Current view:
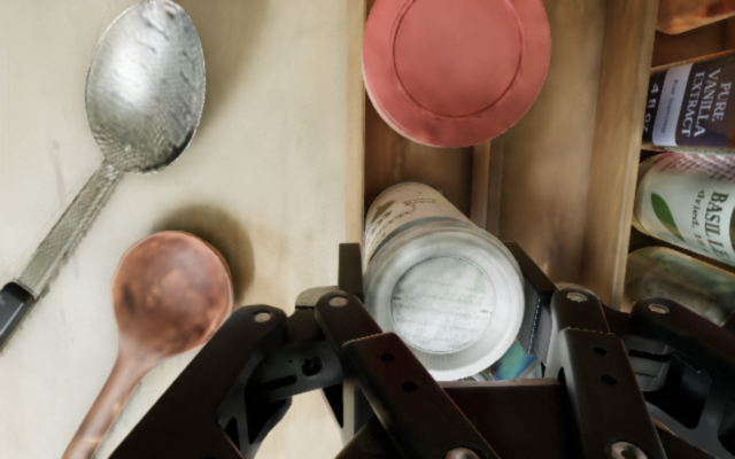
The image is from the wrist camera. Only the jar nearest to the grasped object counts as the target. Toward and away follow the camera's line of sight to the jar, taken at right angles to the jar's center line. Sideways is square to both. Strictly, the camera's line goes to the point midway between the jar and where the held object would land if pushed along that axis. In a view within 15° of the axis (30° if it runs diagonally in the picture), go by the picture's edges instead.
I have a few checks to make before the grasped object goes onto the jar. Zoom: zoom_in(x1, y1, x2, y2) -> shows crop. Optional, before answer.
zoom_in(280, 130, 590, 440)
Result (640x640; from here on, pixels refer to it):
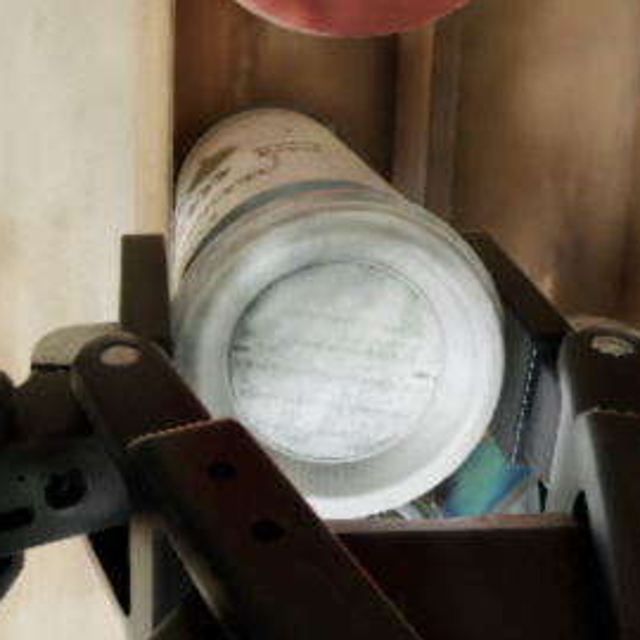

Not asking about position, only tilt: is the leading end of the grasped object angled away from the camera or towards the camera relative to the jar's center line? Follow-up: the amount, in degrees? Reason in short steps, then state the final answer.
Leading end at [332, 355]
10 mm back along its center line: [345, 384]
If it were straight, that would be at [343, 380]
The difference has a component of 5.1 px away from the camera
At about 6.91 px/mm, that's 5.1 / 6.91 = 0.7 mm
Its tail end leans asin(0.7 / 10) = 4° that way, so its leading end points towards the camera
Answer: 4 degrees towards

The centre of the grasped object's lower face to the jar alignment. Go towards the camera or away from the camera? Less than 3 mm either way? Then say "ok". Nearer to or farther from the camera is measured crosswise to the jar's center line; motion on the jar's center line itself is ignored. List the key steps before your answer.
Leading end at [332, 355], jar at [321, 326]
Gap along the axis ≈ 19.0 mm
Pushed straight on, it lands at [316, 315]
Its miss has a component of 12.4 px towards the camera
Scale that way ≈ 5.78 px/mm
Offset = 12.4 / 5.78 = 2.1 mm
Answer: ok

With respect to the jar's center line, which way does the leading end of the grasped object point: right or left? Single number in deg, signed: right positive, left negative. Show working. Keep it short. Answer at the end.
Leading end at [332, 355]
10 mm back along its center line: [345, 384]
If it were straight, that would be at [343, 380]
The difference has a component of 0.6 px right
At about 7.35 px/mm, that's 0.6 / 7.35 = 0.1 mm
Its tail end leans asin(0.1 / 10) = 1° that way, so its leading end points left
Answer: -1

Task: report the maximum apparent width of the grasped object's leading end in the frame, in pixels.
343

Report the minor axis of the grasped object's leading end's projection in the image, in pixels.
315

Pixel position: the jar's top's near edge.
[264, 190]

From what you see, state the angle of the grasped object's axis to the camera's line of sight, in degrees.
26

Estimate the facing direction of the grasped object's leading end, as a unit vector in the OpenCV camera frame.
[-0.03, -0.26, 0.96]

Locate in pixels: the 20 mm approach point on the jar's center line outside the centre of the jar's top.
[339, 370]

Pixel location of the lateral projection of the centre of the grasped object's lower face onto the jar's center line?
[338, 367]
